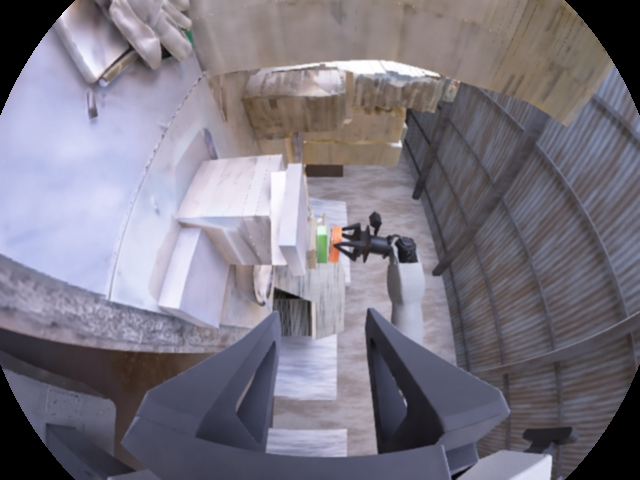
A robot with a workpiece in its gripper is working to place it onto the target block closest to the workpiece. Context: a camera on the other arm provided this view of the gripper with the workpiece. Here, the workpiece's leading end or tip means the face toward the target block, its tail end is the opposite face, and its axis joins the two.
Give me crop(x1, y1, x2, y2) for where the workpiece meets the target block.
crop(290, 190, 390, 290)
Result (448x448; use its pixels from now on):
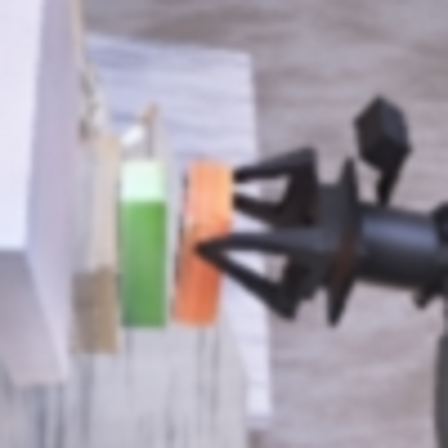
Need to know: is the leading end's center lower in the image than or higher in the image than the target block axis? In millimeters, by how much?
Hard to tell from this view: somewhere between 3 mm higher and 9 mm lower. A closer look or another angle would help.
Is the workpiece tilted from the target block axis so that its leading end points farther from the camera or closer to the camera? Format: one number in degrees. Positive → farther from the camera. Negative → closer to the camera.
0
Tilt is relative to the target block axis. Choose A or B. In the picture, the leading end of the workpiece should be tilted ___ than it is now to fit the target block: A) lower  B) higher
A
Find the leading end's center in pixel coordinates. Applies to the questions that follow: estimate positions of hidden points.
[179, 242]
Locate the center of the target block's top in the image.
[166, 243]
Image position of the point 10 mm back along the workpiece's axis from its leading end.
[193, 243]
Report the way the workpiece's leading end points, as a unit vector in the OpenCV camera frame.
[-0.99, -0.10, 0.03]
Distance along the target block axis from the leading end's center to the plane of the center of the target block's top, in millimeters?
Hard to tell at this size: roughly 0 to 44 mm. A closer look would settle it.
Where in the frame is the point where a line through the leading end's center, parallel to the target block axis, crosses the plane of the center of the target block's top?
[166, 242]
